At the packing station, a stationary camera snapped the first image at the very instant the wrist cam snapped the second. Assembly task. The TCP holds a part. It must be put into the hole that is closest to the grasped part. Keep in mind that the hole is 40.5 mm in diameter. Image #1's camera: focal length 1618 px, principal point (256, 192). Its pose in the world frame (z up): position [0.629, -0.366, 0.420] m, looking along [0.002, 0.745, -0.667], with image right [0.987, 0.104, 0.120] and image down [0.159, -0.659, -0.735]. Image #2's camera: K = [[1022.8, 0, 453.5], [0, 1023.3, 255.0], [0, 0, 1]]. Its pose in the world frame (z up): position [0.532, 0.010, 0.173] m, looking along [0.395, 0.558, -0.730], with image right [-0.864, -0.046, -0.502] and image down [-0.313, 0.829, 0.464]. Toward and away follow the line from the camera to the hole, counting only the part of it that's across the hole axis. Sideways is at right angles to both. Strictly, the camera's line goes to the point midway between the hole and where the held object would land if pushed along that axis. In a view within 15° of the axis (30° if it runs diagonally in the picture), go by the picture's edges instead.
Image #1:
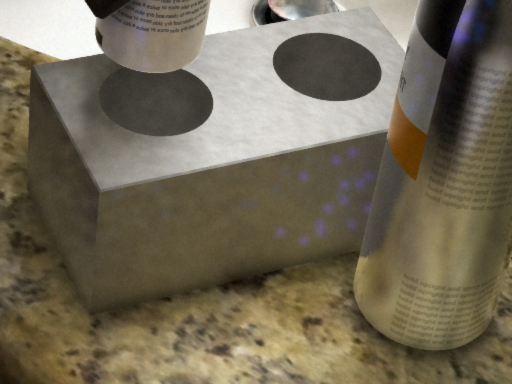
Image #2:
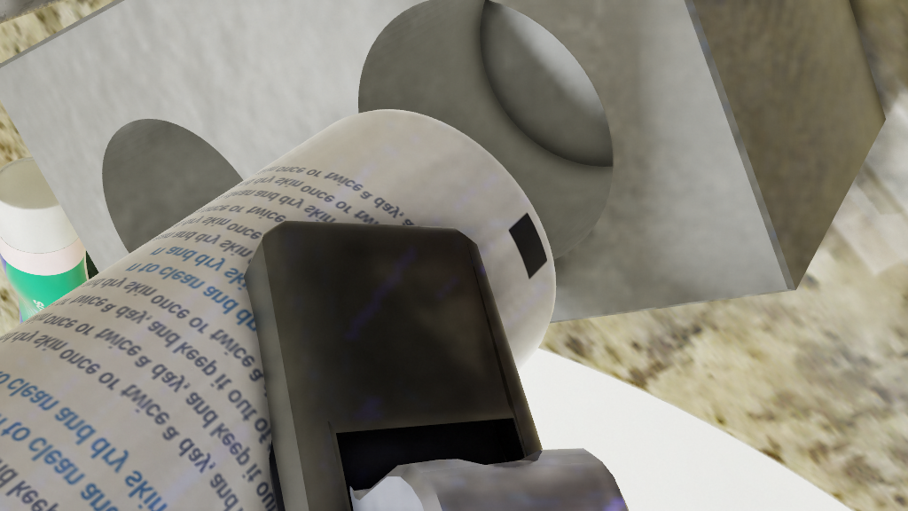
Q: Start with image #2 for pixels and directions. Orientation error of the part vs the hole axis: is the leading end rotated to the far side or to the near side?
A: near side

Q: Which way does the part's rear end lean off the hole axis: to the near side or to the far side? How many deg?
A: far side, 3.2 deg

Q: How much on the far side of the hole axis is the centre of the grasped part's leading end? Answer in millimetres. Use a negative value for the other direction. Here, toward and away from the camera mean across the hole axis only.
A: -0.3
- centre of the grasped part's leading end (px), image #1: (147, 44)
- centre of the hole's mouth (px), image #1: (156, 98)
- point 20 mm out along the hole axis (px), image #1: (160, 53)
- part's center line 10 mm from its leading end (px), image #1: (151, 21)
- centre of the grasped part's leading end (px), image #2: (434, 238)
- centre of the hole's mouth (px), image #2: (477, 140)
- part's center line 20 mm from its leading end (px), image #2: (336, 323)
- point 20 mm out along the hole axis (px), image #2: (400, 200)
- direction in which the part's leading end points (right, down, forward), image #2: [0.54, -0.48, 0.69]
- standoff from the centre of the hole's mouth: 20.0 mm
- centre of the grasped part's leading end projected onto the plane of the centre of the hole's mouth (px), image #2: (508, 174)
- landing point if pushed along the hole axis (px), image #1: (143, 89)

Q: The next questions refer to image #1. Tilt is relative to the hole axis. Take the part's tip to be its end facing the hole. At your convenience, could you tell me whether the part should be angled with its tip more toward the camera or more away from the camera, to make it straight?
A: Away

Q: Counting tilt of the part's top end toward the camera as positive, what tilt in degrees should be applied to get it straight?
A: 2.1°
